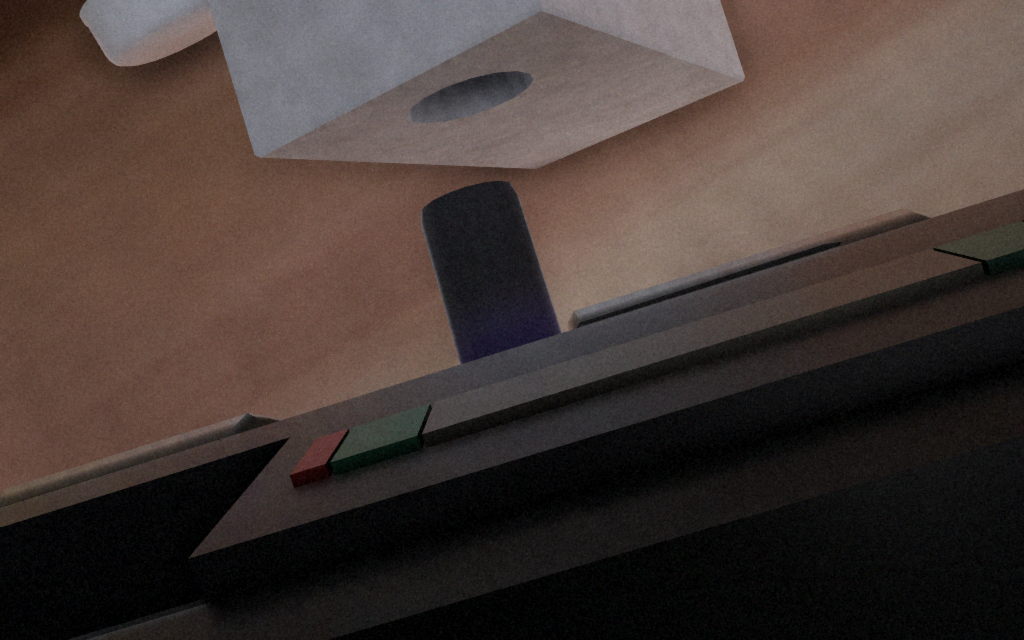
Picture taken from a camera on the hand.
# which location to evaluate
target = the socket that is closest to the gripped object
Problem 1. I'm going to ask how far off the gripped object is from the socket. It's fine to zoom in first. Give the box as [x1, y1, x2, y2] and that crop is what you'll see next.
[210, 0, 620, 410]
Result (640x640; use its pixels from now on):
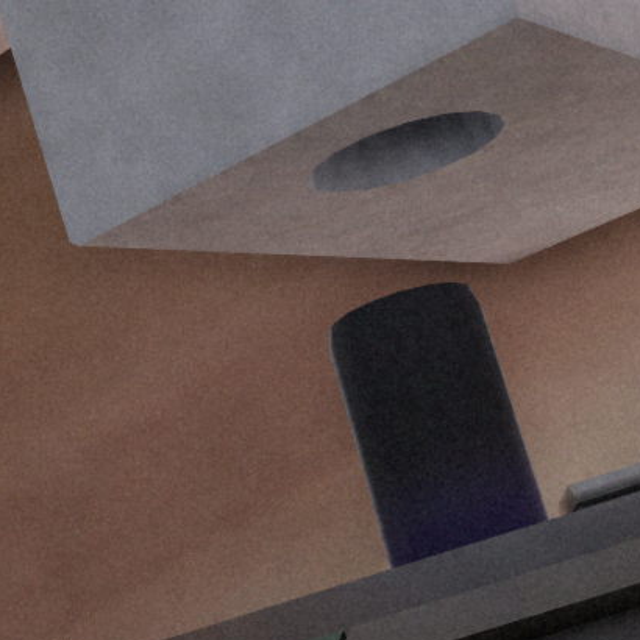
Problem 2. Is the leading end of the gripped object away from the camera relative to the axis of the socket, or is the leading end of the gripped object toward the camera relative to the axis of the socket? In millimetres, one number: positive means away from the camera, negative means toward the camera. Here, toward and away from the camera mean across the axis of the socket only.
-0.2
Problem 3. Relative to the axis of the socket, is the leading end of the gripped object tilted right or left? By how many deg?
Left, 0.4 degrees
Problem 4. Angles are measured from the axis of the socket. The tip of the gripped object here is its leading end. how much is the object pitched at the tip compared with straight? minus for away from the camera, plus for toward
-4.8°
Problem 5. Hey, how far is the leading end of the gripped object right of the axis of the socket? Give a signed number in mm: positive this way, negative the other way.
-4.7
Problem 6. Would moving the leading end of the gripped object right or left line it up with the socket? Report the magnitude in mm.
Right, 4.7 mm
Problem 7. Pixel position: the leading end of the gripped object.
[400, 312]
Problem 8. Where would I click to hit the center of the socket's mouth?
[406, 153]
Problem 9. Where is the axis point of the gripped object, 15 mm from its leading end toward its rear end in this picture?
[451, 472]
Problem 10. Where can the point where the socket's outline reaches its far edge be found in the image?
[412, 178]
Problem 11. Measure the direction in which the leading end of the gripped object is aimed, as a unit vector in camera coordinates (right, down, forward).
[-0.30, -0.95, 0.12]
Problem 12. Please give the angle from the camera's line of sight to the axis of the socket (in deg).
74.7 degrees
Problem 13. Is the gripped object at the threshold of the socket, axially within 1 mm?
No
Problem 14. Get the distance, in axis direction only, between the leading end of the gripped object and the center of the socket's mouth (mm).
13.3 mm
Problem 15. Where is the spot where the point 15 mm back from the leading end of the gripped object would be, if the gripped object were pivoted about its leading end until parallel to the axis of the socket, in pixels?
[451, 474]
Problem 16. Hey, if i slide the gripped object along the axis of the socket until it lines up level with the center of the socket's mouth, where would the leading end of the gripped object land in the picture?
[355, 168]
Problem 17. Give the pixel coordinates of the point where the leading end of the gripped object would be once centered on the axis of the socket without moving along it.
[451, 296]
